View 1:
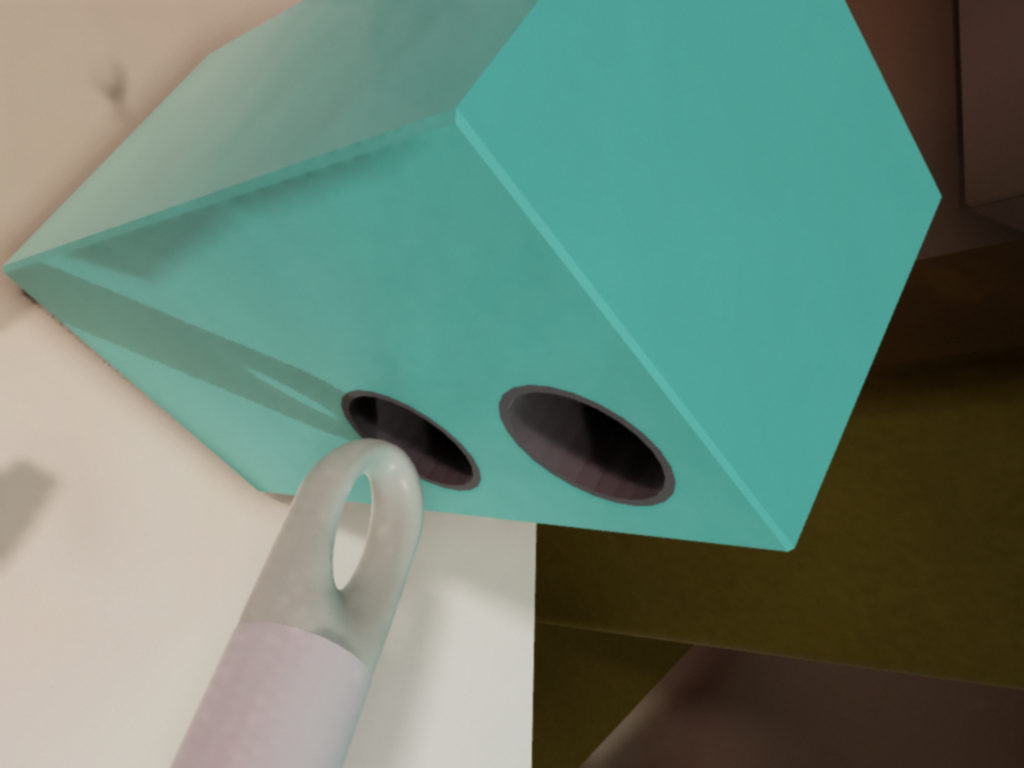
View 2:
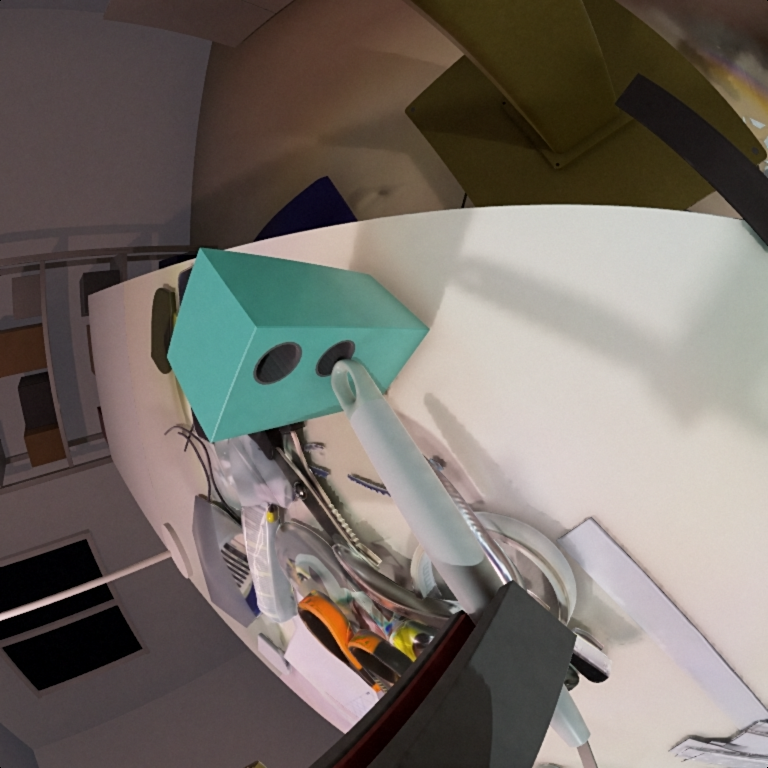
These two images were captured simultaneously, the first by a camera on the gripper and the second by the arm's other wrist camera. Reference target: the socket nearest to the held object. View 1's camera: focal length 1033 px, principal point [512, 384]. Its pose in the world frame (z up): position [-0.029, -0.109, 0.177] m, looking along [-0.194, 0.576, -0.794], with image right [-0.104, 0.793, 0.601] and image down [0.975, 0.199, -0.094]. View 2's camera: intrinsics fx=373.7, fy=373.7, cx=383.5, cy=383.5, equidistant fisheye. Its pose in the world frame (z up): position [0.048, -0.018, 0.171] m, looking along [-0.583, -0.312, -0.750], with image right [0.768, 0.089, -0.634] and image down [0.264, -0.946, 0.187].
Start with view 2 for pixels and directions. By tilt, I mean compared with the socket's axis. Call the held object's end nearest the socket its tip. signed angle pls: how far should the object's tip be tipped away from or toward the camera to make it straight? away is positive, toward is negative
-15°
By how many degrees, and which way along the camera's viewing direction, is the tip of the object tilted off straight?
15° away from the camera
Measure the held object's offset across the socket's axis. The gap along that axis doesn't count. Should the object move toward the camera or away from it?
toward
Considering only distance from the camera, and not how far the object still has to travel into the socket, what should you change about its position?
Move it closer to the camera
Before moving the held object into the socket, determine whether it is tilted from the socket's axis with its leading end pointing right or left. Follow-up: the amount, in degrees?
Right, 8 deg
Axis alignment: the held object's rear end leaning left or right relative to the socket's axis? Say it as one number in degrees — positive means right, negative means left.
-8
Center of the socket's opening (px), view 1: [410, 442]
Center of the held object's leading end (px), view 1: [385, 449]
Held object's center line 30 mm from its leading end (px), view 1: [280, 714]
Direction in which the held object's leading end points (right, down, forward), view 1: [0.23, -0.74, 0.63]
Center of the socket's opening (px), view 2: [335, 358]
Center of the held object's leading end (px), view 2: [340, 364]
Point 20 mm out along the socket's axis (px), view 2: [370, 398]
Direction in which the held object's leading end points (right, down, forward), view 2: [-0.45, -0.66, 0.60]
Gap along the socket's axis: 2.0 mm
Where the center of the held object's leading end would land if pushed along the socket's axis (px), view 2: [336, 361]
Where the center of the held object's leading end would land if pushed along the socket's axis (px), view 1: [395, 435]
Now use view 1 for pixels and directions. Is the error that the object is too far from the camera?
Yes
